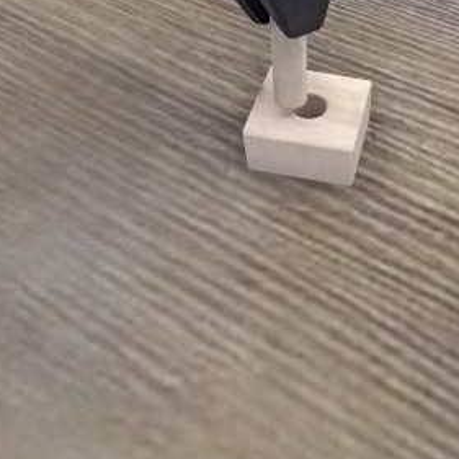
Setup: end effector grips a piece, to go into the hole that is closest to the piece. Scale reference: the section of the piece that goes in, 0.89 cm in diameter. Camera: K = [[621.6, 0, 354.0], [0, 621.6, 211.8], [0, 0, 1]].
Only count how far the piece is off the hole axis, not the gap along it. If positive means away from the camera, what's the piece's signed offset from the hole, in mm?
-2 mm
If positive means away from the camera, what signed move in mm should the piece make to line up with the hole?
+2 mm
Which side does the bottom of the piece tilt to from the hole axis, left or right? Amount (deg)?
1° left
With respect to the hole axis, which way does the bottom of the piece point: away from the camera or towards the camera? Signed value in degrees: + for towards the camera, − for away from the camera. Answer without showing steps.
7
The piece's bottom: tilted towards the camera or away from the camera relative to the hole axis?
towards
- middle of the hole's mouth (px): (309, 104)
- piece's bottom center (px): (290, 100)
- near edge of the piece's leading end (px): (290, 110)
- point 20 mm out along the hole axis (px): (307, 45)
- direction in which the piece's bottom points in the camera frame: [-0.05, 0.69, 0.72]
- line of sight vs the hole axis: 47°
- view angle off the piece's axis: 54°
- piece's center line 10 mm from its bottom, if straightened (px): (288, 71)
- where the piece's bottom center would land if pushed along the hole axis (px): (291, 110)
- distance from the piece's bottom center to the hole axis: 5 mm
